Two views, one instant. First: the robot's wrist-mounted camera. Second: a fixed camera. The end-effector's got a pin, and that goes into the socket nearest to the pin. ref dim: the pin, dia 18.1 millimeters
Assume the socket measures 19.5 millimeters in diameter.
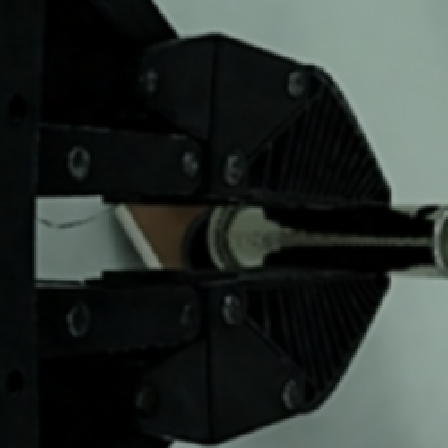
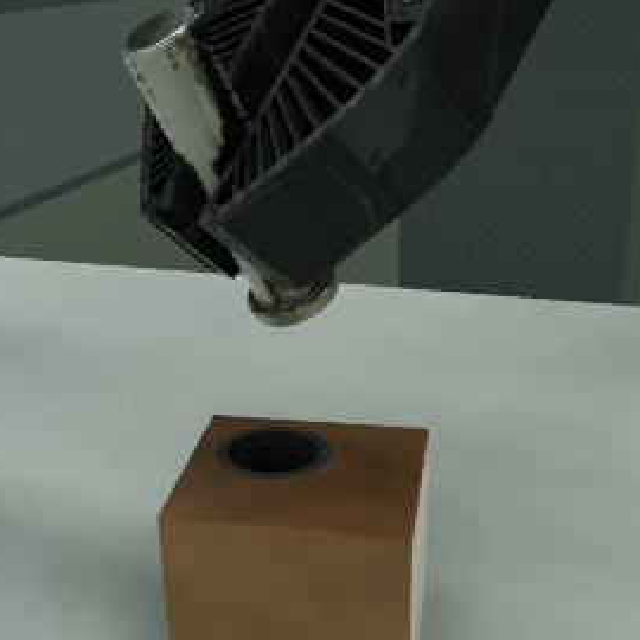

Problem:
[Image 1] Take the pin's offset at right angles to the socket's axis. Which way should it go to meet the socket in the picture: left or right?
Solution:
Right
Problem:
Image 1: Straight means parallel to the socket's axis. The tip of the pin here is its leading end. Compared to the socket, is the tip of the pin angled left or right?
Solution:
Left.
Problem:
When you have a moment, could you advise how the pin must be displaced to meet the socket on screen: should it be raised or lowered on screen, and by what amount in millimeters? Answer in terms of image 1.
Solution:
Lowered, 4.0 mm
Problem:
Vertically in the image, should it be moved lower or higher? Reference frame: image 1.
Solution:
Lower
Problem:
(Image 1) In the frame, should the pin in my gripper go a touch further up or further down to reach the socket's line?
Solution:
down
